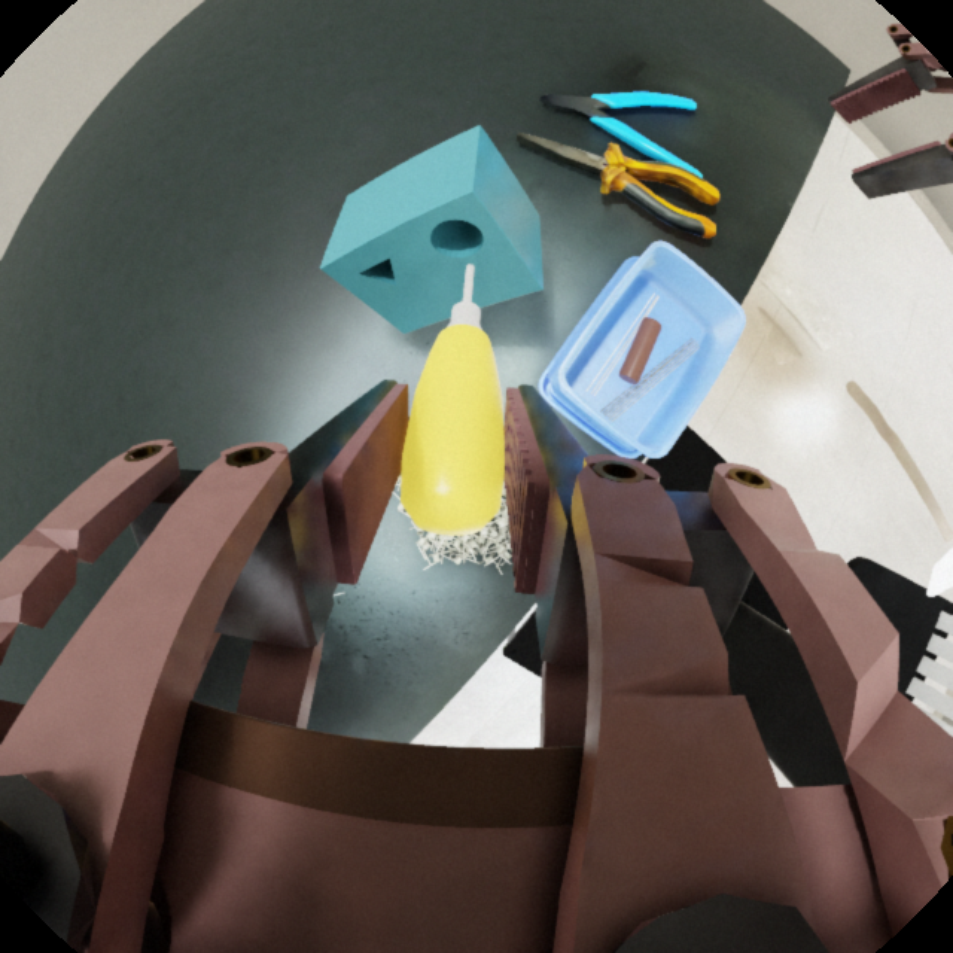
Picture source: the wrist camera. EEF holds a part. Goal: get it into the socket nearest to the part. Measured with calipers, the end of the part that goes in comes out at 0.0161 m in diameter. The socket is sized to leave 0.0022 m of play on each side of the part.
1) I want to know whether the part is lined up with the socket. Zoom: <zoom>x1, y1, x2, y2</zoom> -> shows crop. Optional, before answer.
<zoom>280, 130, 580, 430</zoom>
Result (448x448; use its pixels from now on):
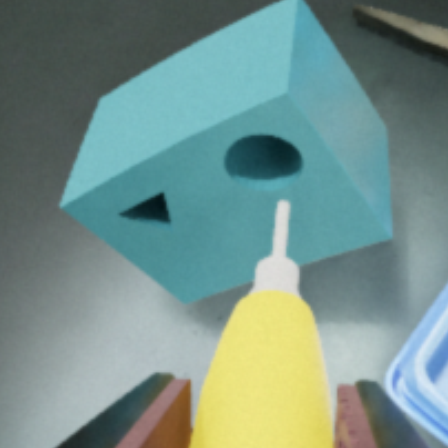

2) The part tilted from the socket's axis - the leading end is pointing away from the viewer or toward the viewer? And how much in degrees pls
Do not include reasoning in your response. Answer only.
away, 9°

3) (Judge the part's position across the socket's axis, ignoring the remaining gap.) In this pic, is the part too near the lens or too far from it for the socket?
Too near

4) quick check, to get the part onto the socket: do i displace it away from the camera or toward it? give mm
away from the camera, 2.7 mm
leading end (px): (283, 205)
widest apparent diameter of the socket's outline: 79 px
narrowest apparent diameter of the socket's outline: 56 px
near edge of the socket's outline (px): (266, 134)
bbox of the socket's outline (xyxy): [224, 134, 303, 190]
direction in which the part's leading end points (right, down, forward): [0.04, -0.91, 0.42]
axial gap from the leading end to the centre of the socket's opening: 17.6 mm
